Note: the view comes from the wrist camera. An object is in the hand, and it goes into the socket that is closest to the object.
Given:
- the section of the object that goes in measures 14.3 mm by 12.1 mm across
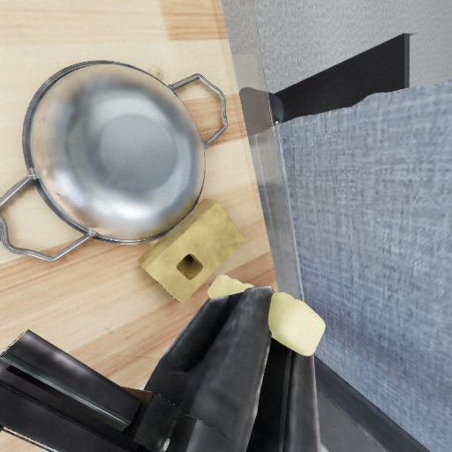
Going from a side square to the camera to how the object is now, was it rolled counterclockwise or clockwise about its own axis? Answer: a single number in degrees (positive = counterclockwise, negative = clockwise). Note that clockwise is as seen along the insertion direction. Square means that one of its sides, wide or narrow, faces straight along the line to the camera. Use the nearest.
-11

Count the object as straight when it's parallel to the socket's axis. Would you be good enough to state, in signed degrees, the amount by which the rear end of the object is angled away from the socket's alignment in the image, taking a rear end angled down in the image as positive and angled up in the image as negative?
-13°

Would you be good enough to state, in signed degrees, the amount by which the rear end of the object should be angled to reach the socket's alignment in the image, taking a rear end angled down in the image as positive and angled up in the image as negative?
+13°

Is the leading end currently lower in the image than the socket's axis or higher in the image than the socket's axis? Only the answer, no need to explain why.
Higher

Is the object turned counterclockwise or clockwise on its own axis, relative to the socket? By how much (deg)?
Counterclockwise, 8 deg

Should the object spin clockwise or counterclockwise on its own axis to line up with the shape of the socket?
Clockwise
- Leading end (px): (222, 290)
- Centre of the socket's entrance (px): (190, 267)
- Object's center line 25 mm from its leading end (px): (250, 303)
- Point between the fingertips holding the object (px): (261, 309)
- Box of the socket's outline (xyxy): [176, 253, 202, 279]
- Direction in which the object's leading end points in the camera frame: [-0.43, 0.05, 0.90]
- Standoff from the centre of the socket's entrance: 40.1 mm
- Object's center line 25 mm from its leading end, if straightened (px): (254, 316)
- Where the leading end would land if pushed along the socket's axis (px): (190, 264)
